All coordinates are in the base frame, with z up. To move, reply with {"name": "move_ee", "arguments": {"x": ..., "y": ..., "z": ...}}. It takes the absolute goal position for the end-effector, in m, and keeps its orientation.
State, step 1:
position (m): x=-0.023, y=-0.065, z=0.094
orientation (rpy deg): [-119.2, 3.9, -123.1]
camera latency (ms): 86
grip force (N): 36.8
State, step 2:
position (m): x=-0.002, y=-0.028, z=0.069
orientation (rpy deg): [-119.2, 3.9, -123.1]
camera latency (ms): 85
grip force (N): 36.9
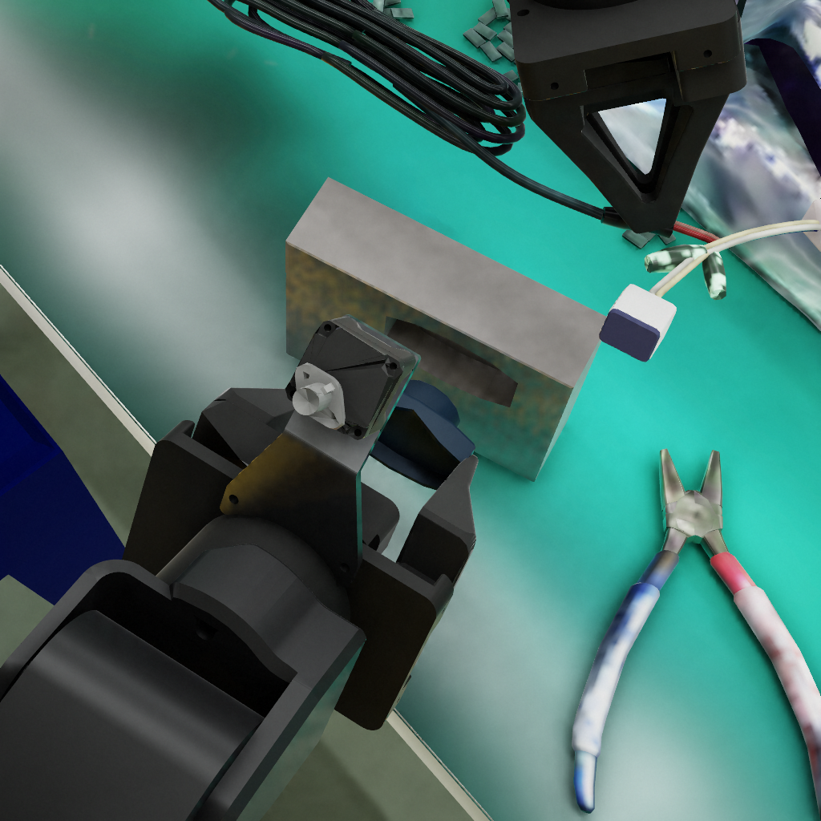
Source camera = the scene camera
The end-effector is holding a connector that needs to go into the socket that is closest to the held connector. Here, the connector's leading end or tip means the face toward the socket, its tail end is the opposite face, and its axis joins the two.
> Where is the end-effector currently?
x=-0.002, y=-0.028, z=0.069
